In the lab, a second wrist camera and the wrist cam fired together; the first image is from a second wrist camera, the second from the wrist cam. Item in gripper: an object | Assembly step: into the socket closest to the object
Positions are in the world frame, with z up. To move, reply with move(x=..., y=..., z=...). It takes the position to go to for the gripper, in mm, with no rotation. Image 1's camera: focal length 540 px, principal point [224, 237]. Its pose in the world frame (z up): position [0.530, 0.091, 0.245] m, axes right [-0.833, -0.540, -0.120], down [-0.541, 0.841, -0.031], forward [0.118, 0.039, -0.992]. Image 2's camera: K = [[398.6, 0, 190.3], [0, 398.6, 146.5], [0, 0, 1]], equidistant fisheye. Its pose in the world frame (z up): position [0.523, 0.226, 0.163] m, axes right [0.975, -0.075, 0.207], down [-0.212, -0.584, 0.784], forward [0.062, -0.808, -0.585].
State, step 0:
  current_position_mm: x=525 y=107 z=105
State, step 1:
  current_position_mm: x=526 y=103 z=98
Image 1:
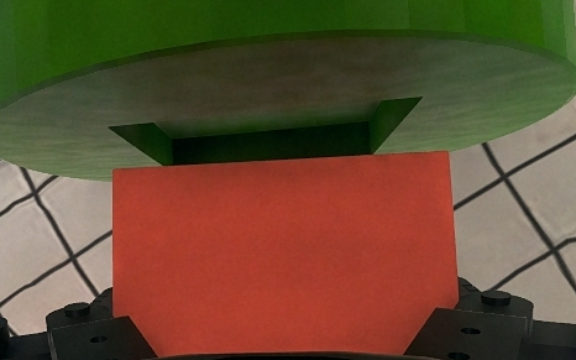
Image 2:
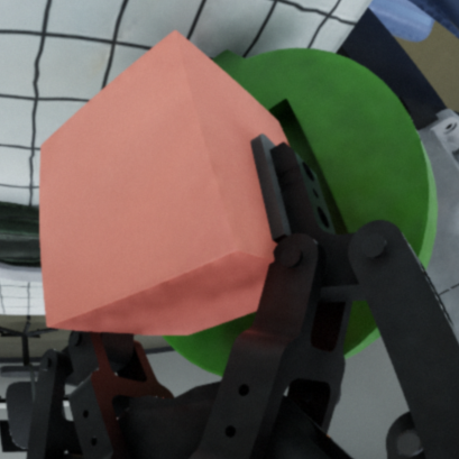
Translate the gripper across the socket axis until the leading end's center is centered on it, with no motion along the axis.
move(x=528, y=104, z=82)
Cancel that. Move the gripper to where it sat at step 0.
move(x=525, y=107, z=105)
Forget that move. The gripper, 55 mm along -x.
move(x=471, y=103, z=98)
